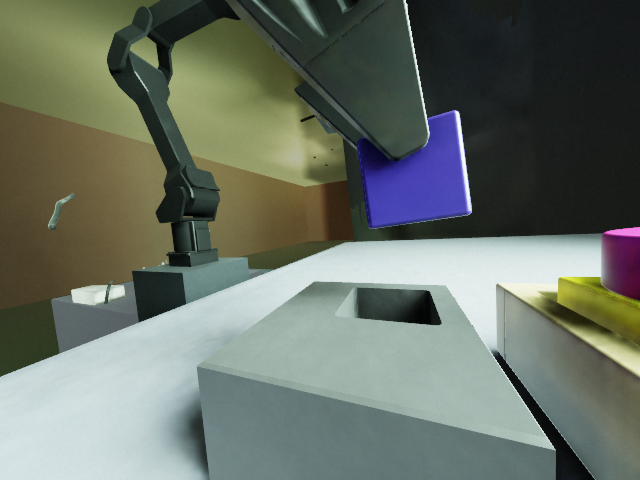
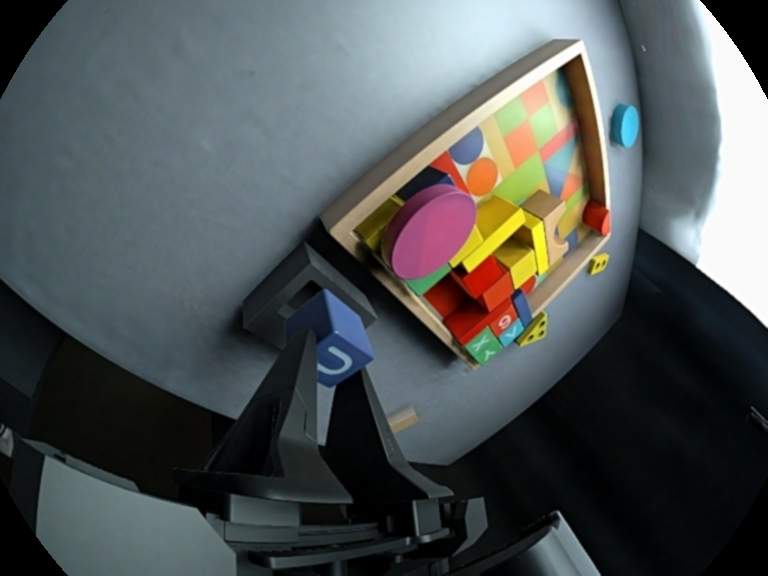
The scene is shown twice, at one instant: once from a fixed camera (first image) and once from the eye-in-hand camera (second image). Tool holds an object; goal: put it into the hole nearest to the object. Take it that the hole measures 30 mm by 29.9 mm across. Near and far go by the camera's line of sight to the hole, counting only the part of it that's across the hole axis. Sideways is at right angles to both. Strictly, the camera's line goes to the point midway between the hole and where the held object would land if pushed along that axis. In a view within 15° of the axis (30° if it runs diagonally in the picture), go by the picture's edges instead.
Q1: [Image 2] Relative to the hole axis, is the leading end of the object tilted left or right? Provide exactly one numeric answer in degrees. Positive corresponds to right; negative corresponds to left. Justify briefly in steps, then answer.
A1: Leading end at [322, 319]
20 mm back along its center line: [329, 348]
If it were straight, that would be at [332, 346]
The difference has a component of 3.7 px left
At about 2.15 px/mm, that's 3.7 / 2.15 = 1.7 mm
Its back end leans asin(1.7 / 20) = 5° that way, so its leading end points right
Answer: 5
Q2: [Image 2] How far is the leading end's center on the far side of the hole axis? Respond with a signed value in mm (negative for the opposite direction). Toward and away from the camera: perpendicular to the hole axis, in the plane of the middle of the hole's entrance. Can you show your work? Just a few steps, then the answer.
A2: Image 2: leading end at [322, 319], hole at [310, 308]
Image 1: leading end at [414, 222], hole at [386, 301]
Let g be the gap along the axis, d the offset away from image 2's camera, and s the offset to the right in image 2
s ≈ 4.4 mm
In image 2 it looks 6.9 mm out along the axis: 0.63 g + 0.77 d - 0.01 s = 6.9
In image 1 it looks 27.8 mm out along the axis: 0.94 g - 0.29 d - 0.2 s = 27.8
Solving: g = 26.6 mm, d = -12.7 mm
Answer: -12.7
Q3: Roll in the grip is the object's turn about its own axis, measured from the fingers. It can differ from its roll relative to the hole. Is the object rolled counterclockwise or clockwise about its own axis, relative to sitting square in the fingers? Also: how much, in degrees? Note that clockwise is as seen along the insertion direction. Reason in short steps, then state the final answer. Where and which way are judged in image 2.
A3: Across its leading end, its midline runs from [302, 334] to [344, 302]
Square in the fingers, that would run from [303, 334] to [343, 302]
So it's rolled about 2° clockwise
Answer: 2° clockwise
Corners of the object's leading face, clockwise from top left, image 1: [367, 229], [377, 227], [452, 217], [474, 214]
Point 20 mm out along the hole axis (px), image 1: [384, 244]
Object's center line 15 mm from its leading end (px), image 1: [408, 181]
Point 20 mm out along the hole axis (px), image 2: [317, 330]
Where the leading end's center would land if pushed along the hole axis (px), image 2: [312, 289]
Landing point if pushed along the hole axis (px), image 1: [417, 294]
